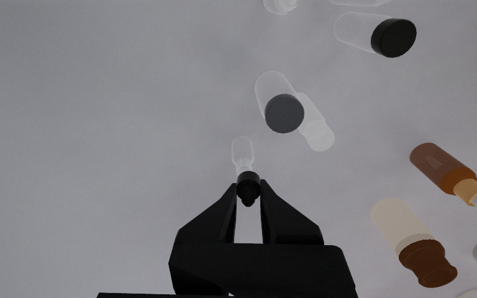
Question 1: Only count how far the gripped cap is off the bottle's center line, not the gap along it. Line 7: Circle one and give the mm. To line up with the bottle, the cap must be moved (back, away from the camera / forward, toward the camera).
Back, away from the camera, 2.3 mm
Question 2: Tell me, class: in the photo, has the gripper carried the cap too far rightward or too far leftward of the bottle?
It has carried it too far rightward.
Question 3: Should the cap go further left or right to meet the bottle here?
left
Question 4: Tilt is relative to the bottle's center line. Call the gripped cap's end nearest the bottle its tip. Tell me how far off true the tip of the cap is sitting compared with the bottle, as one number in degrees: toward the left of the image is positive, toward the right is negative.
-3°
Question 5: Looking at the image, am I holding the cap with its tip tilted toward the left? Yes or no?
No
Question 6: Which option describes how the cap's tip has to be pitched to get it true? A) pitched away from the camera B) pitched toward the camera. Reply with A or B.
B
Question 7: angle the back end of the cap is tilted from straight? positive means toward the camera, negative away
+9°
